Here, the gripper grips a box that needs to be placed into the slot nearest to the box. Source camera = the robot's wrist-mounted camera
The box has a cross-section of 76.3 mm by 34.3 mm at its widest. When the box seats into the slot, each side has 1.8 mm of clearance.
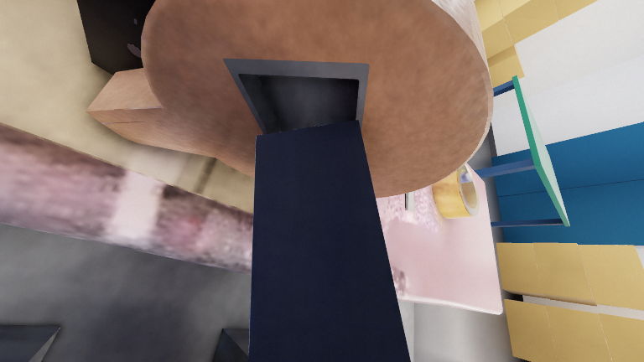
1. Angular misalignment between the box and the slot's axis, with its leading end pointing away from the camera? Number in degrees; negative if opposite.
3
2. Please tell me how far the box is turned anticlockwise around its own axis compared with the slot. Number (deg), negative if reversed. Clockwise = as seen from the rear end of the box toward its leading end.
2
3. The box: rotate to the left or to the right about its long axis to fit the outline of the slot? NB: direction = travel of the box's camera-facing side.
Right
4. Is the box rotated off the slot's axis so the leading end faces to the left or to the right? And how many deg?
15 degrees left
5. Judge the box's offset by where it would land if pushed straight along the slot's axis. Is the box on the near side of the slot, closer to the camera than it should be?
No
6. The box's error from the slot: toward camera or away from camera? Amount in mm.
Away from camera, 7.7 mm.
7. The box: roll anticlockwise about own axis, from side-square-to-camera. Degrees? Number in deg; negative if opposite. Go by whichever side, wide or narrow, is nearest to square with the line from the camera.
4
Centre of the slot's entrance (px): (312, 149)
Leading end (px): (320, 175)
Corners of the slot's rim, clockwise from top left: (237, 73), (359, 79), (350, 186), (291, 179)
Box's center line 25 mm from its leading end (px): (325, 226)
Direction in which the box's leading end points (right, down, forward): [-0.10, -0.91, 0.41]
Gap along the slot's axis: 9.3 mm
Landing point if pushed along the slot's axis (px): (323, 159)
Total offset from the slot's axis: 10.0 mm
